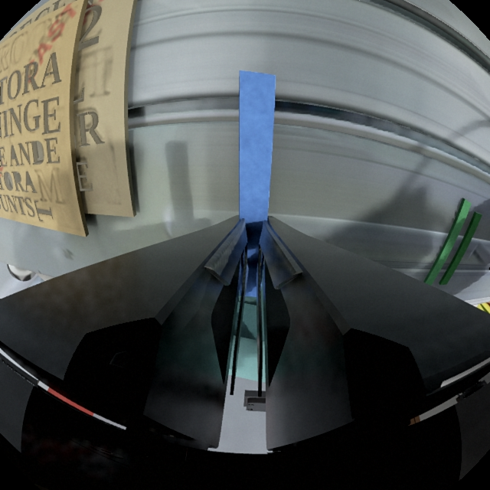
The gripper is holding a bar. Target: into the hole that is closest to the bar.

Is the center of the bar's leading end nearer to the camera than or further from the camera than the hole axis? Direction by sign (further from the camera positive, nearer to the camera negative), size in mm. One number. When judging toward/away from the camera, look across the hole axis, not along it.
-2.3

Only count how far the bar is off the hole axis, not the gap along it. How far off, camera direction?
2.3 mm too close to the camera.

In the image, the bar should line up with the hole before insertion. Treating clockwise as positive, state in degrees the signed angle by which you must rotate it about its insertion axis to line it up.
+11°

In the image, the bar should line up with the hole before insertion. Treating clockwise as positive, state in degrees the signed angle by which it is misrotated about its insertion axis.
-11°
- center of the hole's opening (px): x=248, y=300
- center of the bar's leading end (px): x=250, y=294
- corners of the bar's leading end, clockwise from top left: x=240, y=291, x=260, y=292, x=260, y=297, x=239, y=296
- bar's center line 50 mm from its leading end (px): x=255, y=188
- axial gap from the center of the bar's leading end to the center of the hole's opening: 7.2 mm
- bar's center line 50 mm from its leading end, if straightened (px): x=257, y=187
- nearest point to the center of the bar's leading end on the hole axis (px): x=249, y=290
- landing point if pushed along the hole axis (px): x=249, y=304
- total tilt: 1 degree
